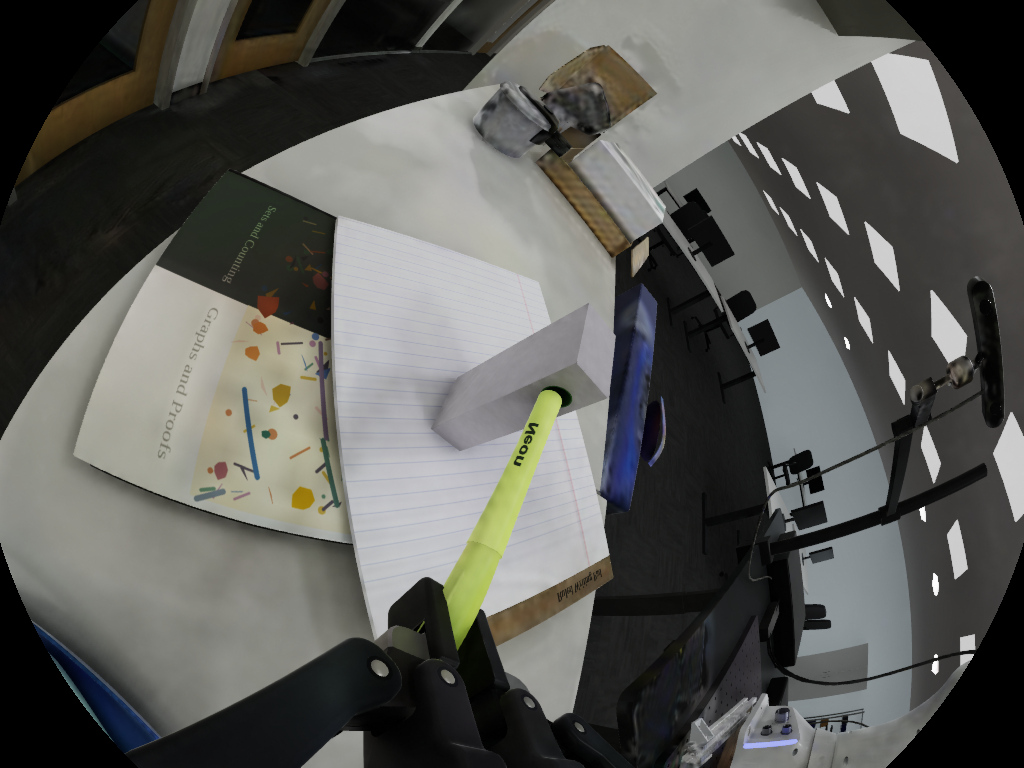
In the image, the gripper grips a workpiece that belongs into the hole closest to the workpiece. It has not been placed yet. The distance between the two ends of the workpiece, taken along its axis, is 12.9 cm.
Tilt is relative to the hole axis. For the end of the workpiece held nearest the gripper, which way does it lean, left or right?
left
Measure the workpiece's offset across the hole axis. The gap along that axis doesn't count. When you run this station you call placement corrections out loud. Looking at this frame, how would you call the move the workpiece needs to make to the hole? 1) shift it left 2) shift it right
2
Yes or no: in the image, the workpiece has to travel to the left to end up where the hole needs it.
No
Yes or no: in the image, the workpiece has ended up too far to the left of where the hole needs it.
Yes
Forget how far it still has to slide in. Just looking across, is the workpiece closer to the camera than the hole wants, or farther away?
closer
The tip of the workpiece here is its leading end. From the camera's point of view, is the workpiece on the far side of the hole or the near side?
The near side
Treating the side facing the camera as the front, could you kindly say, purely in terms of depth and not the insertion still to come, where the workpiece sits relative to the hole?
In front of it
